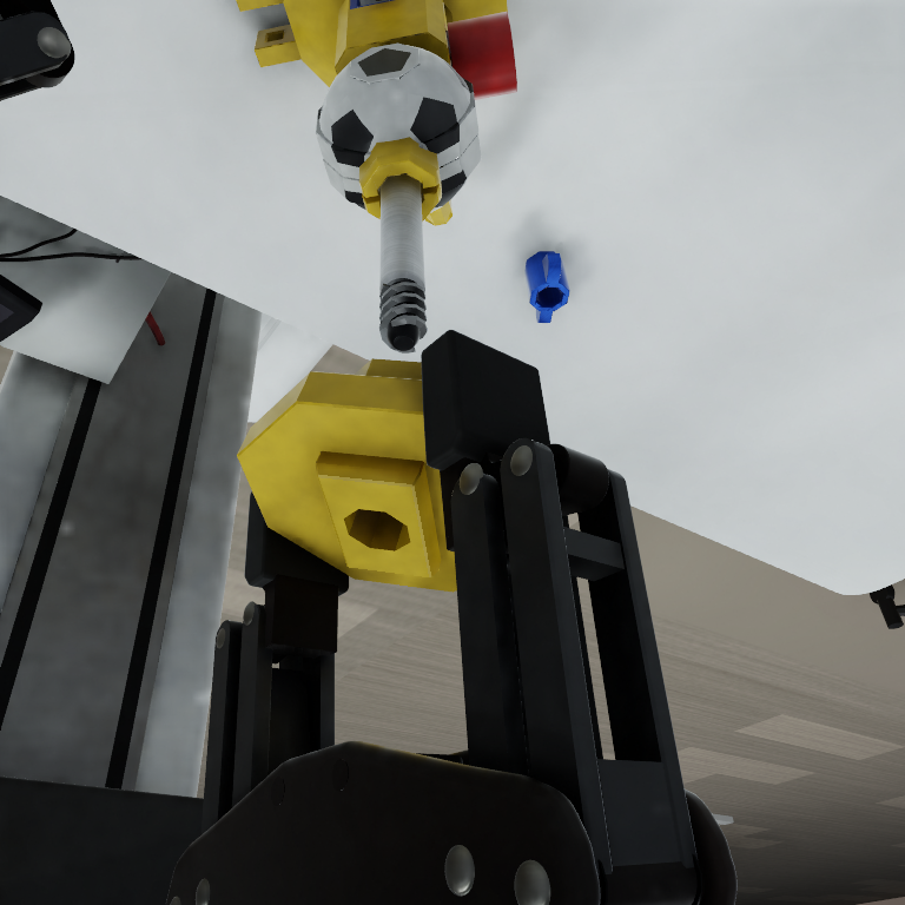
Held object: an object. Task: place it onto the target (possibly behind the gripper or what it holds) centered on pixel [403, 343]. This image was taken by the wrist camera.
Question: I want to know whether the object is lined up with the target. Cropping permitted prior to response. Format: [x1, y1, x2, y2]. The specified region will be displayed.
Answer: [150, 170, 580, 600]
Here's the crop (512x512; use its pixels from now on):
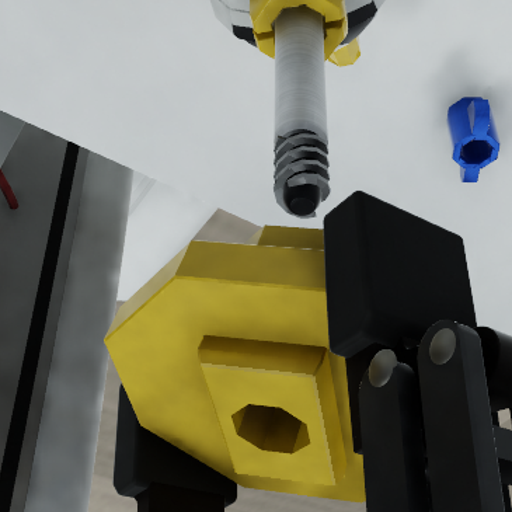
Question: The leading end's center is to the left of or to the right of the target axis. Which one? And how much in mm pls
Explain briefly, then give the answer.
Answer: Leading end at (315, 293), target at (302, 206)
Gap along the axis ≈ 25.2 mm
Pushed straight on, it lands at (312, 181)
Its miss has a component of 10.6 px to the right
Scale that way ≈ 5.71 px/mm
Offset = 10.6 / 5.71 = 1.9 mm
Final answer: right, 1.9 mm
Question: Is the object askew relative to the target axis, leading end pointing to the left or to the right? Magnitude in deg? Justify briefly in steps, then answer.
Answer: Leading end at (315, 293)
20 mm back along its center line: (282, 393)
If it were straight, that would be at (318, 400)
The difference has a component of 35.4 px to the left
At about 7.0 px/mm, that's 35.4 / 7.0 = 5.1 mm
Its back end leans asin(5.1 / 20) = 15° that way, so its leading end points to the right
Final answer: right, 15°
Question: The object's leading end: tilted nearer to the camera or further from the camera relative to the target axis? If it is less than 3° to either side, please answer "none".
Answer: further
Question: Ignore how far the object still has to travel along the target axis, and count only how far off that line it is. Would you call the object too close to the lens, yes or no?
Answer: Yes
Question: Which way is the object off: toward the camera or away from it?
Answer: Toward the camera, 6.0 mm.
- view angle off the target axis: 45°
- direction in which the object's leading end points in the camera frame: [0.20, -0.74, 0.64]
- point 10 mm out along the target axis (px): (303, 248)
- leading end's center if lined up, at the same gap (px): (304, 318)
